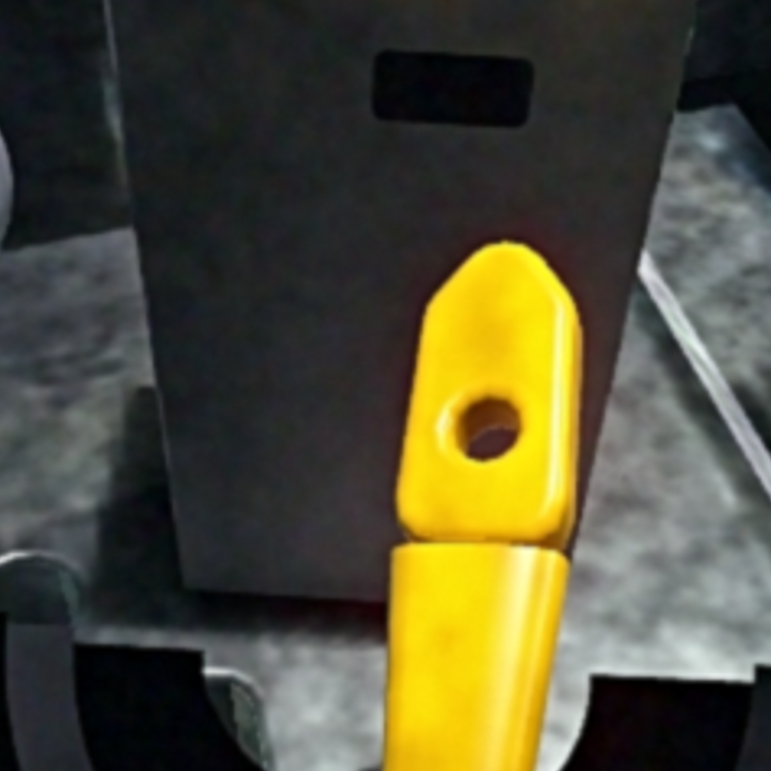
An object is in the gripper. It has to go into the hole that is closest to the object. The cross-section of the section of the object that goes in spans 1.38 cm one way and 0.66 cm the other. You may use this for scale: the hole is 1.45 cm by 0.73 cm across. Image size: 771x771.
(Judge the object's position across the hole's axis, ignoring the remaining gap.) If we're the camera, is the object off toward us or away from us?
away from us
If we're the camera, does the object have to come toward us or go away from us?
toward us
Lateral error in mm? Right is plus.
5.5 mm
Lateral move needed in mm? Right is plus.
-5.5 mm
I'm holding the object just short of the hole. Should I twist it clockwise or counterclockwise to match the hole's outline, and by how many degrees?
Clockwise, 14.8 degrees.
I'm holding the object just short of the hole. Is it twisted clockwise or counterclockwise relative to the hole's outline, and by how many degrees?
Counterclockwise, 14.8 degrees.
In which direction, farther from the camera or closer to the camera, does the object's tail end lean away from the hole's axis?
farther
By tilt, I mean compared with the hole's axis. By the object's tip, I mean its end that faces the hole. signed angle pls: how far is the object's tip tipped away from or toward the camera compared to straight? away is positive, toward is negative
-18.6°
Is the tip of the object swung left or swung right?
It's swung right.
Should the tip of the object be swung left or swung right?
It should be swung left.
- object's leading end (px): (510, 257)
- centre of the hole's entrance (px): (451, 90)
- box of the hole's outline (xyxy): [370, 49, 536, 129]
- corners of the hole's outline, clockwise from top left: (373, 49), (536, 58), (527, 129), (370, 120)
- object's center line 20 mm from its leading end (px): (488, 475)
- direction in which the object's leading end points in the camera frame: [0.12, -0.95, 0.30]
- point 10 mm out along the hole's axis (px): (448, 158)
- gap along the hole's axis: 0.0185 m
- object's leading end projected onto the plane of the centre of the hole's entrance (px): (511, 124)
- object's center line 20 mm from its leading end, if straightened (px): (510, 431)
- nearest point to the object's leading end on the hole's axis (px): (445, 222)
